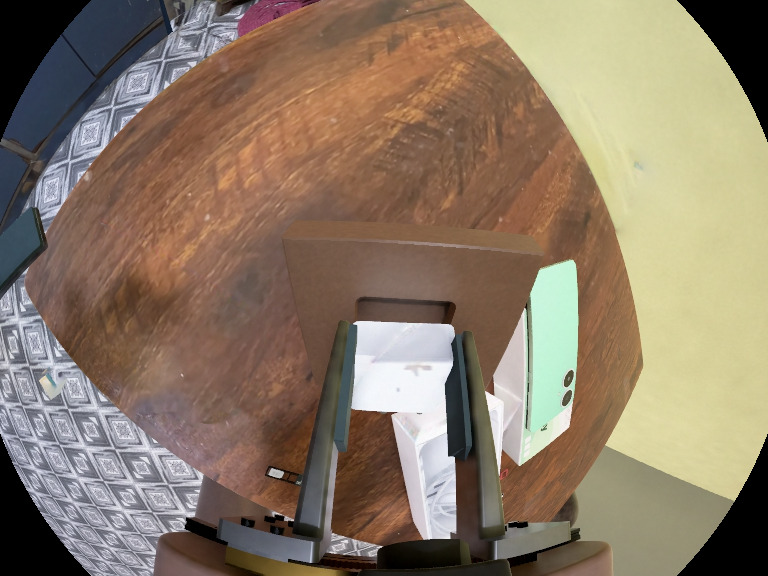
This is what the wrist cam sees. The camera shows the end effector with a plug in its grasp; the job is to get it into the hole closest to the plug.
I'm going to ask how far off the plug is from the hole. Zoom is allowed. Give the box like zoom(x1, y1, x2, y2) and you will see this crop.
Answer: zoom(310, 230, 530, 450)
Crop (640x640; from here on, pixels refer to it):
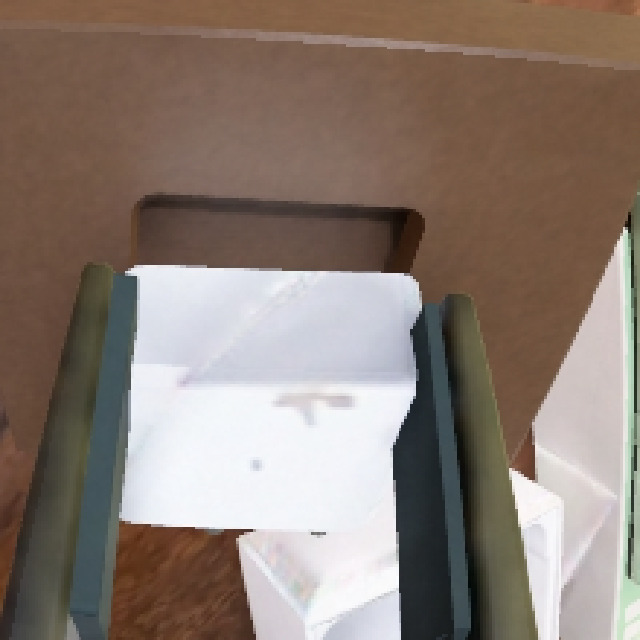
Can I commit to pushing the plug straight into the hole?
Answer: Yes. It's lined up and straight, so push it straight in.
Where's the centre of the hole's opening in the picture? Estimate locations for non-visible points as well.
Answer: (263, 303)
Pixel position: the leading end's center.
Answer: (257, 354)
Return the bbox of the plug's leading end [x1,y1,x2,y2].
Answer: [109, 255, 415, 429]
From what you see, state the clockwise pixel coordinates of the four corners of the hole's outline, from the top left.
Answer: (115, 190), (427, 208), (380, 390), (129, 376)
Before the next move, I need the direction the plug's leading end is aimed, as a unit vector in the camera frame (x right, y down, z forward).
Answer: [0.06, -0.61, 0.79]
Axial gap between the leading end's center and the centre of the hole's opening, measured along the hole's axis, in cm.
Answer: 1.1 cm
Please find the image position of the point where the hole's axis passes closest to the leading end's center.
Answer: (261, 353)
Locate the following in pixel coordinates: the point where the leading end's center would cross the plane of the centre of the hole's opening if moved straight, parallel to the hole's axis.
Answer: (259, 304)
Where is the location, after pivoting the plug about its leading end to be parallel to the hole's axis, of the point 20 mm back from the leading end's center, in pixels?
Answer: (253, 456)
